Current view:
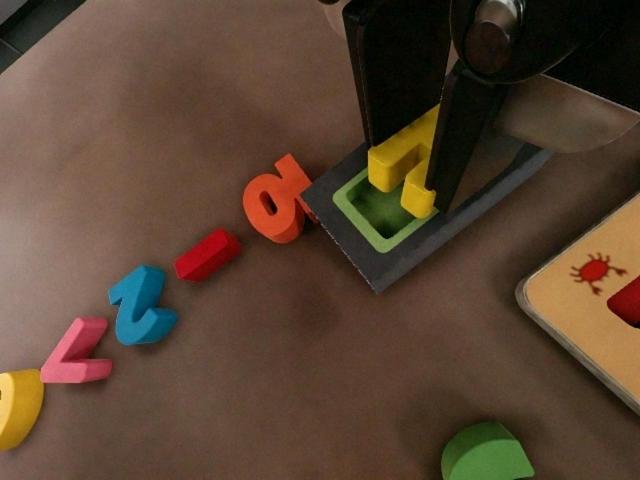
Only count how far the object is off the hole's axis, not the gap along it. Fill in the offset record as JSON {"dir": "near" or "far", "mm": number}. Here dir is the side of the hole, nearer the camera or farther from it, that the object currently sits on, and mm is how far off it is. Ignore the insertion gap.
{"dir": "far", "mm": 4.8}

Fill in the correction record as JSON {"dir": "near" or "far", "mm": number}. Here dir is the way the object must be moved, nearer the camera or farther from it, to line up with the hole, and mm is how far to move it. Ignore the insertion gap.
{"dir": "near", "mm": 4.8}

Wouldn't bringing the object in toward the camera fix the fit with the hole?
Yes

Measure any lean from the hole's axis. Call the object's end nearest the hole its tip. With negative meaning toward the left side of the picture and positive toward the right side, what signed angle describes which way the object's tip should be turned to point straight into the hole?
+4.7°

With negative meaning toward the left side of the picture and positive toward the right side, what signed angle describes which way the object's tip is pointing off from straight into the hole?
-4.7°

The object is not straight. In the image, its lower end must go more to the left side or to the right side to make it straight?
right

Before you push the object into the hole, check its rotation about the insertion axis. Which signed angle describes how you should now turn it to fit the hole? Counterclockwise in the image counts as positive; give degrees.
-6.4°

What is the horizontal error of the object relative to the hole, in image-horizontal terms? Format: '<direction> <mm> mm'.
right 7.0 mm

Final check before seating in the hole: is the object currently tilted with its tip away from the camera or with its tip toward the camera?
It is tilted with its tip 5.4° toward the camera.

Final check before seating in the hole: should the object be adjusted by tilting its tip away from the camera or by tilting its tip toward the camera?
It should be adjusted by tilting its tip 5.4° away from the camera.

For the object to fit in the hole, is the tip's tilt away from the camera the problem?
No
